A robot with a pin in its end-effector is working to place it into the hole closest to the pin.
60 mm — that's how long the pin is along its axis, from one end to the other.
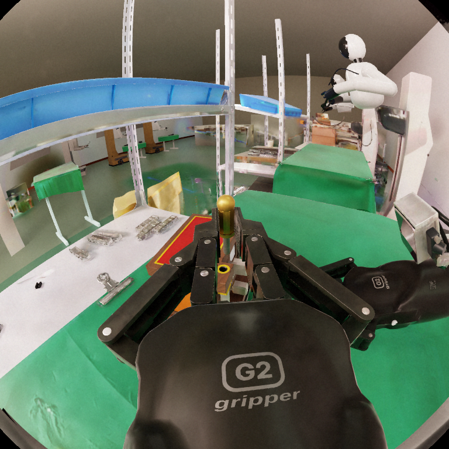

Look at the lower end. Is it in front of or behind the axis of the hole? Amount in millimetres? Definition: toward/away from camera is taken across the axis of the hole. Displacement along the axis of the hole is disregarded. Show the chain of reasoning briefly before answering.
Lower end at (226, 253), hole at (223, 268)
Gap along the axis ≈ 20.4 mm
Pushed straight in, it lands at (227, 269)
Its miss has a component of 1.2 px toward the viewer
Scale that way ≈ 0.68 px/mm
Offset = 1.2 / 0.68 = 1.8 mm
Answer: in front, 1.8 mm
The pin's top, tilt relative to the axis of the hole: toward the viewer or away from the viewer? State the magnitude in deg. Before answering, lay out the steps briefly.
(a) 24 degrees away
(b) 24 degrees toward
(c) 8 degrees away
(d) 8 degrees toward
Lower end at (226, 253)
50 mm back along its center line: (226, 206)
If it were straight, that would be at (224, 202)
The difference has a component of 3.7 px toward the viewer
At about 0.53 px/mm, that's 3.7 / 0.53 = 7.0 mm
Its top leans asin(7.0 / 50) = 8° that way, so its lower end points away from the viewer
Answer: d
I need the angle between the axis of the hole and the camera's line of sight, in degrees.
48 degrees
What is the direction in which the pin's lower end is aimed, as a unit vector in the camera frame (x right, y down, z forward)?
[0.02, 0.79, 0.61]
